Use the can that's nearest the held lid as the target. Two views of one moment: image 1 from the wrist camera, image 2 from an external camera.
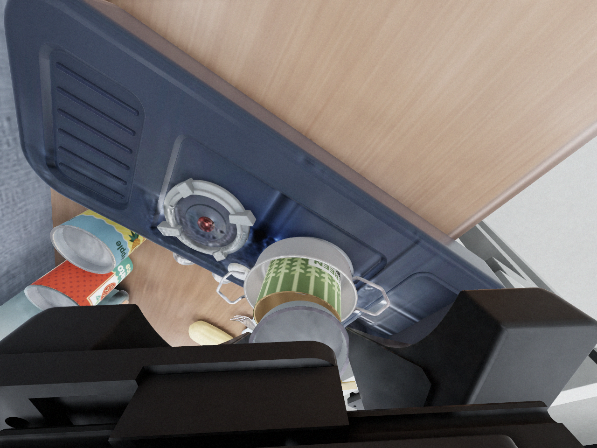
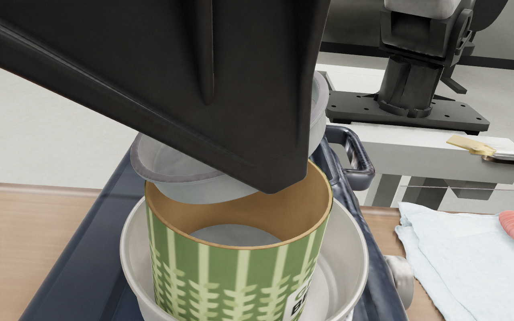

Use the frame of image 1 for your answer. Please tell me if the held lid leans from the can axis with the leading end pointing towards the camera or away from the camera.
away
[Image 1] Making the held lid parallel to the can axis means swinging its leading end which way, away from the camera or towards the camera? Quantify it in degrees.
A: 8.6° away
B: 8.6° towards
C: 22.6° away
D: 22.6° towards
D
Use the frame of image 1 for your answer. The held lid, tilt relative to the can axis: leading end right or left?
left
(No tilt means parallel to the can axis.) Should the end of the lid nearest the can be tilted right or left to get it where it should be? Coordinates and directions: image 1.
right
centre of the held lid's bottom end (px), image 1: (299, 340)
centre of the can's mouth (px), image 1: (296, 321)
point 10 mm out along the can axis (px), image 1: (294, 334)
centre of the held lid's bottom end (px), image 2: (237, 139)
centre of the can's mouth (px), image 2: (240, 181)
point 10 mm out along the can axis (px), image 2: (242, 156)
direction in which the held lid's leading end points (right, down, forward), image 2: [0.31, 0.77, 0.56]
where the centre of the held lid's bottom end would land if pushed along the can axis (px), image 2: (234, 175)
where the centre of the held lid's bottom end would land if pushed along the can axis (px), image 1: (301, 321)
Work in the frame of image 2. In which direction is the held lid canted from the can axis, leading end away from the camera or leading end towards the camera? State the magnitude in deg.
away, 4.0°
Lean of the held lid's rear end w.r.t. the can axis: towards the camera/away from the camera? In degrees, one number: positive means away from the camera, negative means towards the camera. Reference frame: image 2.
-4.0
